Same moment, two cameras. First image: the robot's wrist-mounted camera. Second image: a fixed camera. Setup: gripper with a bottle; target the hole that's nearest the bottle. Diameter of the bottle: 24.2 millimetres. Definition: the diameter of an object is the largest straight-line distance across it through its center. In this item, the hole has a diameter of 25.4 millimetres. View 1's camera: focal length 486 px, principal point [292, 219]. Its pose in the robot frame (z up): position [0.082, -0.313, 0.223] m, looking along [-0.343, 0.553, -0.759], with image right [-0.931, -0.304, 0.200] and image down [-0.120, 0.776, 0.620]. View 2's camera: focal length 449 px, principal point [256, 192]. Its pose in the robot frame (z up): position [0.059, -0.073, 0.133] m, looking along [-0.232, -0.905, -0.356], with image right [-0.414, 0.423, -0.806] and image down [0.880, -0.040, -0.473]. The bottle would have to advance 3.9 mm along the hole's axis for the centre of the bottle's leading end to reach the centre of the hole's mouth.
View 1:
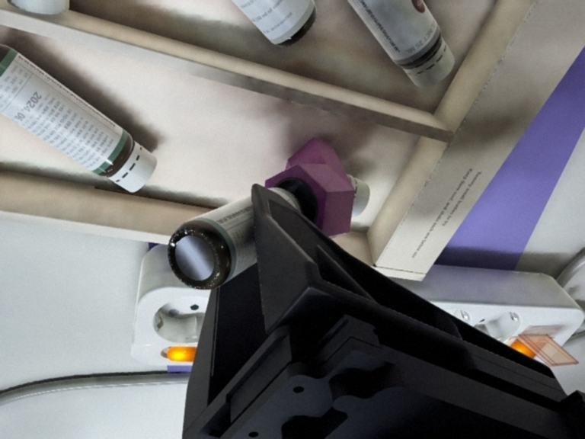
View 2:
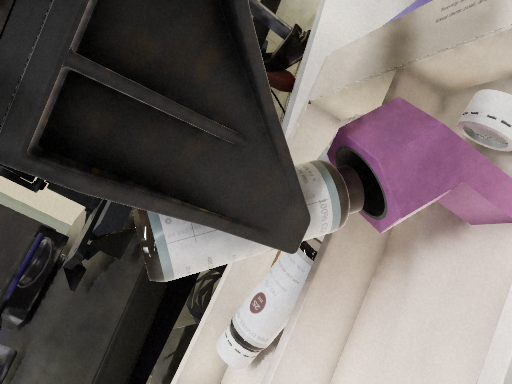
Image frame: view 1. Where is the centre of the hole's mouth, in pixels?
[292, 207]
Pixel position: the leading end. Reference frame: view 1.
[286, 209]
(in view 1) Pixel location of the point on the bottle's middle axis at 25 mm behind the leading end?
[259, 223]
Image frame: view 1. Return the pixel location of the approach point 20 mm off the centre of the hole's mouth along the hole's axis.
[264, 210]
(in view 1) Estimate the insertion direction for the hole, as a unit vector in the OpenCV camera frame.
[0.58, -0.08, 0.81]
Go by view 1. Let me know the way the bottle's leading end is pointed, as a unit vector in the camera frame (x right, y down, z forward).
[0.42, -0.24, 0.88]
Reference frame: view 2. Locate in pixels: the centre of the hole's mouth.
[359, 183]
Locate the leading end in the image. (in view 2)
[351, 188]
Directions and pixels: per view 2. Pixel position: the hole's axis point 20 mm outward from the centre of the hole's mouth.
[309, 211]
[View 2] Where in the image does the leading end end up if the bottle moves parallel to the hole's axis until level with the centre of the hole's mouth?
[360, 183]
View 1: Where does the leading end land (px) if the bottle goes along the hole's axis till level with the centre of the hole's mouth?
[291, 209]
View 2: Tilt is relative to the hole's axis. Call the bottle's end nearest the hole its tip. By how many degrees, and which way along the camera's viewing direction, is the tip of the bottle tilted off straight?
5.7° away from the camera
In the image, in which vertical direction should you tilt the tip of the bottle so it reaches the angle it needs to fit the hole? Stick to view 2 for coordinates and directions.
Up
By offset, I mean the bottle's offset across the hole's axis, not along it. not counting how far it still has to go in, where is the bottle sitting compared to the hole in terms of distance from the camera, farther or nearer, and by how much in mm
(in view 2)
nearer, 1 mm
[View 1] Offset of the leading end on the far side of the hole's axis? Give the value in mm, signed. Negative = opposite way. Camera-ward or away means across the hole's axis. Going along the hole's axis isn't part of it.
0
